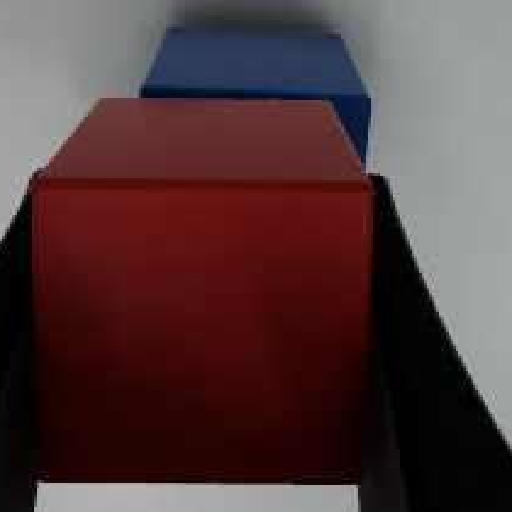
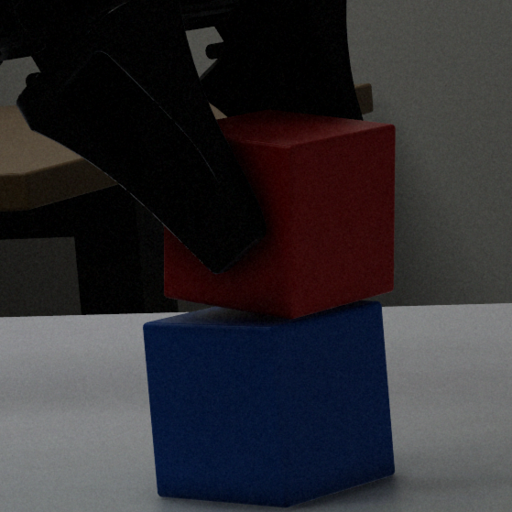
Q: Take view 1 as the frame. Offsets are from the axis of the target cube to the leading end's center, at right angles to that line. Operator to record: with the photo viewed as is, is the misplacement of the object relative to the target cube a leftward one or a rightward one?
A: Leftward
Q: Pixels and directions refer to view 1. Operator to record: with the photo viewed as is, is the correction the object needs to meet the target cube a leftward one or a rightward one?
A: Rightward
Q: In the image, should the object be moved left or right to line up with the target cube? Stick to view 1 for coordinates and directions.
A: Right
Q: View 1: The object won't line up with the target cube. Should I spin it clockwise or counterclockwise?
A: Spin it 2° clockwise.
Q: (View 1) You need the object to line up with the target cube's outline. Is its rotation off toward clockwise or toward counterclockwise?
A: It's off toward counterclockwise.
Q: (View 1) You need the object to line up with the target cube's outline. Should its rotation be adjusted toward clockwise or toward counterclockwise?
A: It should be adjusted toward clockwise.
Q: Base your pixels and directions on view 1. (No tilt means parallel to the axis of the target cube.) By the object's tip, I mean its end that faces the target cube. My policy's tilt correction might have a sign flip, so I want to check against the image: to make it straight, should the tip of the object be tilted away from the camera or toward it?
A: The tip should be tilted toward the camera.
